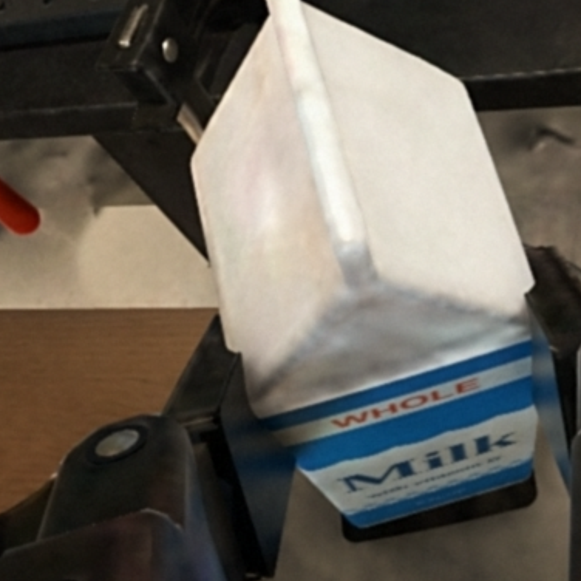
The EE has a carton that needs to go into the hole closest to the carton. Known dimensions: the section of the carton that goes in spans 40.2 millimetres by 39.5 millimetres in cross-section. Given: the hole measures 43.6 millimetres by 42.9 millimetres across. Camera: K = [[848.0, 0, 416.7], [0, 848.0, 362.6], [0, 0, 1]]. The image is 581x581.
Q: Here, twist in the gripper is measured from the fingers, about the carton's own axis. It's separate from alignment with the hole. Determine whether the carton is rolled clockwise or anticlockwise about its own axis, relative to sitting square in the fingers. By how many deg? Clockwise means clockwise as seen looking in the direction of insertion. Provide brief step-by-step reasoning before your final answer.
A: Across its leading end, its midline runs from (333, 443) to (506, 392)
Square in the fingers, that would run from (331, 435) to (509, 400)
So it's rolled about 5° anticlockwise
Answer: Anticlockwise, 5°
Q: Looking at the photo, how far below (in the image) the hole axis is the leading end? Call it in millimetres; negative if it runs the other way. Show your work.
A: Leading end at (419, 417), hole at (427, 431)
Gap along the axis ≈ 6.3 mm
Pushed straight in, it lands at (428, 428)
Its miss has a component of 2.2 px toward the top of the picture
Scale that way ≈ 4.24 px/mm
Offset = 2.2 / 4.24 = 0.5 mm
Answer: -0.5
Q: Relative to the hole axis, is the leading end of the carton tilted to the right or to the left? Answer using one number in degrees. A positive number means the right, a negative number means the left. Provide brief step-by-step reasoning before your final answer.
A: Leading end at (419, 417)
50 mm back along its center line: (385, 322)
If it were straight, that would be at (332, 299)
The difference has a component of 52.3 px to the right
At about 5.95 px/mm, that's 52.3 / 5.95 = 8.8 mm
Its top leans asin(8.8 / 50) = 10° that way, so its leading end points to the left
Answer: -10
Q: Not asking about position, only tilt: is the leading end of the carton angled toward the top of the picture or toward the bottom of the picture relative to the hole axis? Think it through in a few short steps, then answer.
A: Leading end at (419, 417)
50 mm back along its center line: (385, 322)
If it were straight, that would be at (332, 299)
The difference has a component of 27.5 px toward the bottom of the picture
At about 5.39 px/mm, that's 27.5 / 5.39 = 5.1 mm
Its top leans asin(5.1 / 50) = 6° that way, so its leading end points toward the top of the picture
Answer: Up
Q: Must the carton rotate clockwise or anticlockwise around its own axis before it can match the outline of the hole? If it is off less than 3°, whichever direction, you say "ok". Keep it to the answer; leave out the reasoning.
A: Clockwise
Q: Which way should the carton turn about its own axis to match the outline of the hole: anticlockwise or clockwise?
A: Clockwise
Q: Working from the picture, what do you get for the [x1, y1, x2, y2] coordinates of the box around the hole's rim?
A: [329, 322, 542, 546]
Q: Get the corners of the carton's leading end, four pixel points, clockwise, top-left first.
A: (313, 361), (480, 312), (535, 479), (354, 531)
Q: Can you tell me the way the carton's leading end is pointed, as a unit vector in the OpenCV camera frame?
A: [0.11, 0.36, 0.93]
